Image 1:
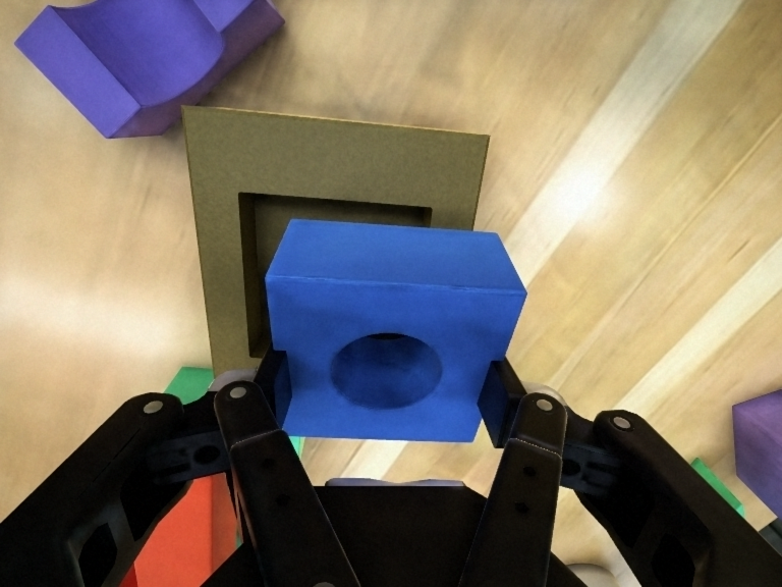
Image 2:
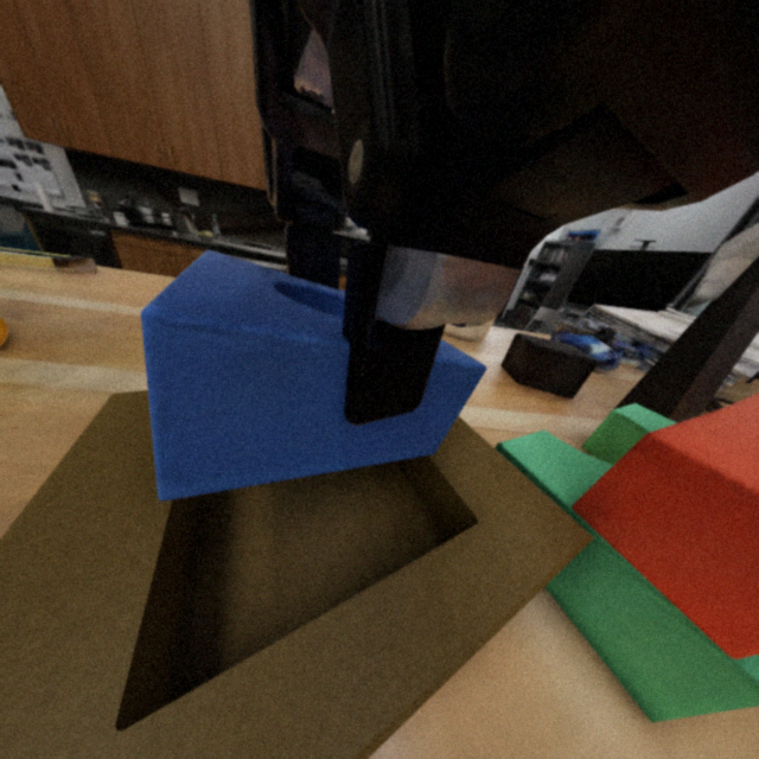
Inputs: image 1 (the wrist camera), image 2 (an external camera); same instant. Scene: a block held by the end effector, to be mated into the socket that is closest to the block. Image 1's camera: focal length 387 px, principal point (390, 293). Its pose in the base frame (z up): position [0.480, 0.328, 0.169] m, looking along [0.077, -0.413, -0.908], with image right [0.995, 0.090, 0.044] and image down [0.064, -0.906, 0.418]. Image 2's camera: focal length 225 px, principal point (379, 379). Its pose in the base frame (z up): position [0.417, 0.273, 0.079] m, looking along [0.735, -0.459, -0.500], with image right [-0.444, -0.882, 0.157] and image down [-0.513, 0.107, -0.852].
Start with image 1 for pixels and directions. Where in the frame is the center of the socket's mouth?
(334, 288)
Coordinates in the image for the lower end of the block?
(387, 306)
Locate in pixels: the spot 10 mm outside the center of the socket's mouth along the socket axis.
(332, 298)
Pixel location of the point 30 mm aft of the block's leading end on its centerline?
(388, 359)
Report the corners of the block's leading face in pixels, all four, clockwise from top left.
(290, 217), (498, 231), (459, 372), (300, 365)
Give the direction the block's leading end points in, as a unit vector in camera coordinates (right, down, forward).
[-0.02, -0.60, 0.80]
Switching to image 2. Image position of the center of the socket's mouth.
(318, 457)
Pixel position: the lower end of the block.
(311, 395)
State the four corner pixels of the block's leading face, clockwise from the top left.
(203, 343), (358, 362), (435, 455), (155, 505)
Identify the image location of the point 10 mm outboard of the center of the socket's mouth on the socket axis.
(319, 436)
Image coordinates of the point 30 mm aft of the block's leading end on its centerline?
(330, 324)
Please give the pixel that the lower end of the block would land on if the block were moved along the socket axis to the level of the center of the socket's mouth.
(311, 413)
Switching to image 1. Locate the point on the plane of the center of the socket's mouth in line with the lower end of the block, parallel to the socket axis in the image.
(386, 297)
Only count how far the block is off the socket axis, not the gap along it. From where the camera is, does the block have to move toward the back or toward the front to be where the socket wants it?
front
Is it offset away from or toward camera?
Away
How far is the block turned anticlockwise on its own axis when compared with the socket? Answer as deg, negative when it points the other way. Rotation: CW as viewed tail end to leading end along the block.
+1
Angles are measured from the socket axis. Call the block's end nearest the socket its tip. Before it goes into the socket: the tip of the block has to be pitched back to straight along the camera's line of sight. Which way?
Away from the lens
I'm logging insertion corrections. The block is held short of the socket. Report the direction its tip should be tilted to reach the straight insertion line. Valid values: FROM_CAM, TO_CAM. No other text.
FROM_CAM
